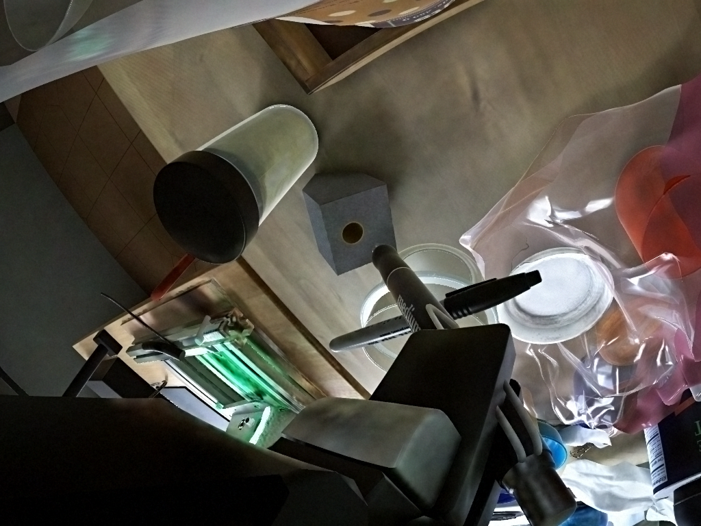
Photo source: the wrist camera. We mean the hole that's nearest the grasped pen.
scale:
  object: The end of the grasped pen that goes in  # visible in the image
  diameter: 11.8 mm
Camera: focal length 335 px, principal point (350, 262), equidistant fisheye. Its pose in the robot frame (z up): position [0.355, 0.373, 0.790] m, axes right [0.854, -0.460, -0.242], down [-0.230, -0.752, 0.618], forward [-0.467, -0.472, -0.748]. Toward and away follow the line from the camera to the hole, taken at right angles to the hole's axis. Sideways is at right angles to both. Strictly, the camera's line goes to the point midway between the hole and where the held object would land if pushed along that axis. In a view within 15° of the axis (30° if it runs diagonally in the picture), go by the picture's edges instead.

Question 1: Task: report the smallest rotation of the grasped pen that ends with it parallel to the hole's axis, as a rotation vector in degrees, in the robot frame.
[13, 10, -9]

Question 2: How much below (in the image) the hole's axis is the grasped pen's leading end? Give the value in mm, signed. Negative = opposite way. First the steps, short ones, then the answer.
Leading end at (376, 245), hole at (352, 233)
Gap along the axis ≈ 25.4 mm
Pushed straight in, it lands at (357, 229)
Its miss has a component of 5.6 px up in the image
Scale that way ≈ 1.77 px/mm
Offset = 5.6 / 1.77 = 3.2 mm
Answer: -3.2

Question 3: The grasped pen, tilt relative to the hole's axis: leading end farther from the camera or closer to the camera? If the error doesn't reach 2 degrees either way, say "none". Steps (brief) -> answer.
Leading end at (376, 245)
50 mm back along its center line: (400, 279)
If it were straight, that would be at (432, 293)
The difference has a component of 28.8 px closer to the camera
At about 1.91 px/mm, that's 28.8 / 1.91 = 15.1 mm
Its tail end leans asin(15.1 / 50) = 18° that way, so its leading end points farther from the camera
Answer: Farther

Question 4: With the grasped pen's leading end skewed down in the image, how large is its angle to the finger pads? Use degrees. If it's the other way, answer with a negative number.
-1

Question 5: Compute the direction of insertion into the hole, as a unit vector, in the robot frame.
[-0.61, 0.08, -0.79]

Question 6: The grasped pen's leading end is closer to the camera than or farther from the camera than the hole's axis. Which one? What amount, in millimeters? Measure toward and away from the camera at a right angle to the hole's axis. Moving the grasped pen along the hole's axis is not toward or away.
Farther, 0.6 mm
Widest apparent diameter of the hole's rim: 22 px
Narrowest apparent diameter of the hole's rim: 19 px
